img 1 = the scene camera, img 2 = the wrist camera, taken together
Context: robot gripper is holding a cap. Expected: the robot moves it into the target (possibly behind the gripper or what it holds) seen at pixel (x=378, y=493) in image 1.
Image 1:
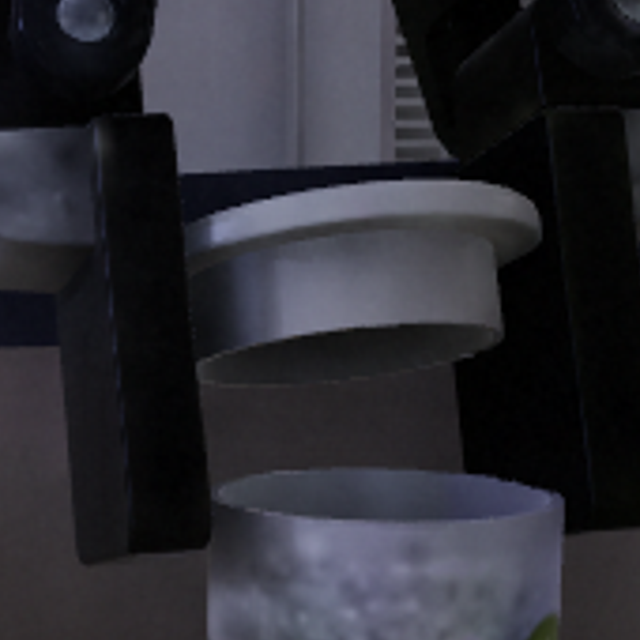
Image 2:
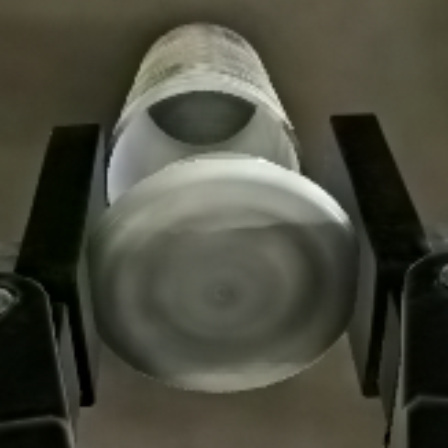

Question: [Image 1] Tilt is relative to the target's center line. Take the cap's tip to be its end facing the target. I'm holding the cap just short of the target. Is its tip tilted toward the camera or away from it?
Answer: Toward the camera.
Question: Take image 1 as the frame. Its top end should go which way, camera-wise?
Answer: Toward the camera.
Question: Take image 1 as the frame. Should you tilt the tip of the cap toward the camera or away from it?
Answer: away
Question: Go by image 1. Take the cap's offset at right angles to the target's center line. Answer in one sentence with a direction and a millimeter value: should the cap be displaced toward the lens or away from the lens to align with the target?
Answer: It should be displaced 3.3 mm toward the lens.
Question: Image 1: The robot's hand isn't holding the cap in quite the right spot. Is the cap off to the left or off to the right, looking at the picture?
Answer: It's off to the left.
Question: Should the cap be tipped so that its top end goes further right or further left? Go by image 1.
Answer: right
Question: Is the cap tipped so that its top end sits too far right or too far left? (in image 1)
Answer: left
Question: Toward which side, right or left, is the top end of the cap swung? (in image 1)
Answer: left
